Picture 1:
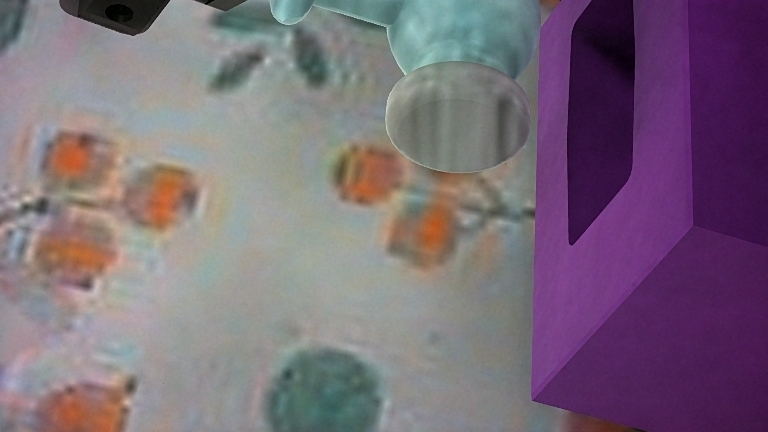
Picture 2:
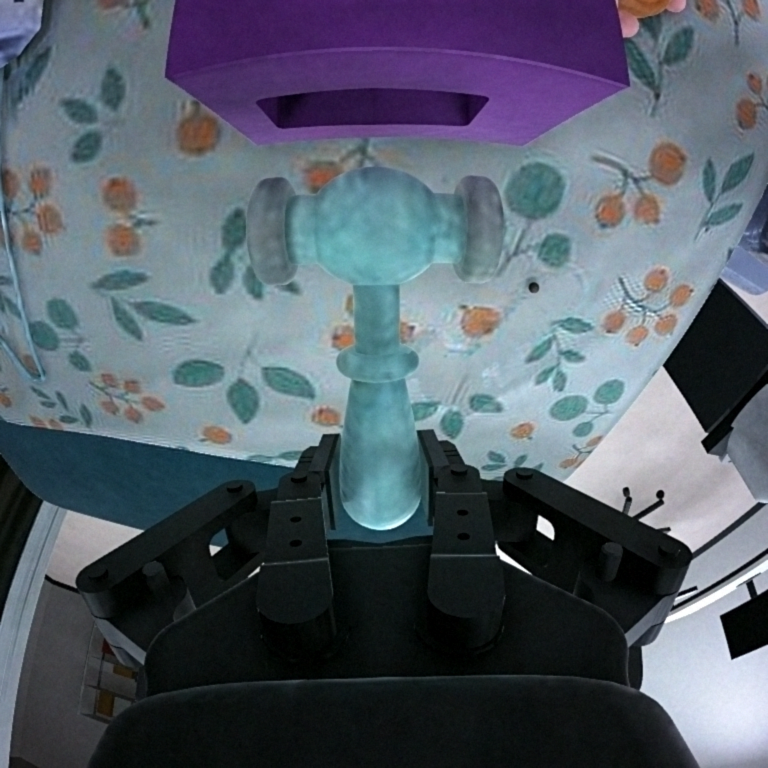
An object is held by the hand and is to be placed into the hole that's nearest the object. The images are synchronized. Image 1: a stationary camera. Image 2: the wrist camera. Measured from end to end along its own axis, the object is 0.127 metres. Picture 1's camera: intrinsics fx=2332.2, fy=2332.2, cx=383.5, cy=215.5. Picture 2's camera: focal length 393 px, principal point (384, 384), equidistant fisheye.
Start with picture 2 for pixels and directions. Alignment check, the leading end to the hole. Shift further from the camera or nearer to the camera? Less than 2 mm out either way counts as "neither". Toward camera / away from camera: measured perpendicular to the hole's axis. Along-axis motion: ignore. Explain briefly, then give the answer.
Picture 2: leading end at (374, 167), hole at (372, 108)
Picture 1: leading end at (533, 41), hole at (600, 97)
Let g be the gap along the axis, d the offset away from picture 2's camera, and s the offset to the right in picture 2
s ≈ 0.4 mm
In picture 2 it looks 18.6 mm out along the axis: 0.94 g + 0.34 d = 18.6
In picture 1 it looks -8.3 mm across the axis (down is positive): 0.66 d + 0.75 s = -8.3
Solving: g = 24.5 mm, d = -13.0 mm
Final answer: Further
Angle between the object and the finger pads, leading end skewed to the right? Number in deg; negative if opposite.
2
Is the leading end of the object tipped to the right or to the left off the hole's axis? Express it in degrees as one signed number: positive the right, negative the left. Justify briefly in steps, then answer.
Leading end at (374, 167)
50 mm back along its center line: (376, 326)
If it were straight, that would be at (376, 326)
The difference has a component of 0.0 px to the left
At about 3.17 px/mm, that's 0.0 / 3.17 = 0.0 mm
Its tail end leans asin(0.0 / 50) = 0° that way
Final answer: 0
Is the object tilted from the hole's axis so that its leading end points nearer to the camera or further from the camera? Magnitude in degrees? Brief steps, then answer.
If it were straight, the object would be seen about 78° from end-on
It's seen about 78° from end-on
Its tail end leans 78 - 78 = 0°
Final answer: 0°
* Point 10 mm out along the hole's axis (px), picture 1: (564, 86)
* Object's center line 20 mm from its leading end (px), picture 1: (458, 17)
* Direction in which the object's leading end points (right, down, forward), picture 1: [0.92, 0.26, 0.28]
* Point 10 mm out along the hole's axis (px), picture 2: (372, 135)
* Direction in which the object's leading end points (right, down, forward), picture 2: [-0.01, -0.94, -0.34]
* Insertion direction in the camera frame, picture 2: [-0.01, -0.94, -0.34]
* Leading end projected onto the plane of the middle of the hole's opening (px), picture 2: (373, 95)
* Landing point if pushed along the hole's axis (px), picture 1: (623, 69)
